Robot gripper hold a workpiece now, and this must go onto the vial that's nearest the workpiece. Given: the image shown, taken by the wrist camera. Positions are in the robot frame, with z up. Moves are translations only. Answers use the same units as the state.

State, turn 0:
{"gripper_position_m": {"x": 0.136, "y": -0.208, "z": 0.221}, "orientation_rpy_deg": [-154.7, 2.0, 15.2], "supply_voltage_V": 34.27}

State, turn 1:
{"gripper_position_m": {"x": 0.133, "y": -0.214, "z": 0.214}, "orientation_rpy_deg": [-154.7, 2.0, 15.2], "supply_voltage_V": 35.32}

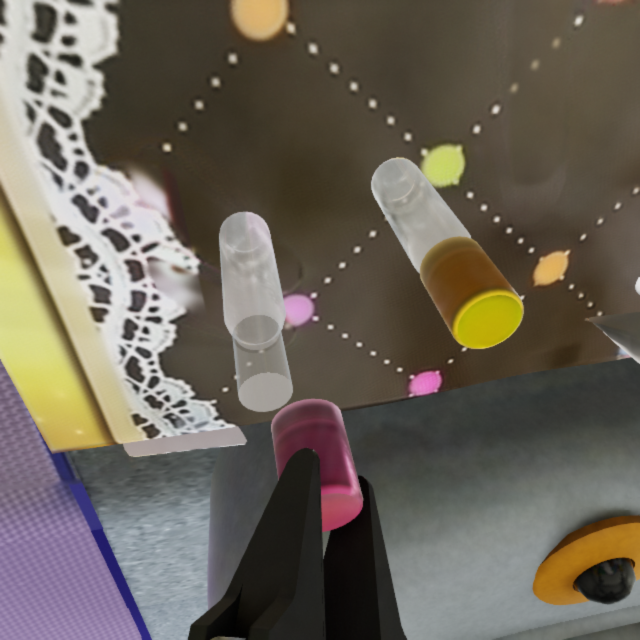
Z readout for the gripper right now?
0.214 m

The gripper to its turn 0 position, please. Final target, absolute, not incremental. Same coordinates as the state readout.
{"x": 0.136, "y": -0.208, "z": 0.221}

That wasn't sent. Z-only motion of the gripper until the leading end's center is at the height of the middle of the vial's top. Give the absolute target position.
{"x": 0.133, "y": -0.214, "z": 0.211}

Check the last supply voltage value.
35.32 V

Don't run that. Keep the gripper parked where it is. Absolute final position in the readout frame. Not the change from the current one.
{"x": 0.133, "y": -0.214, "z": 0.214}
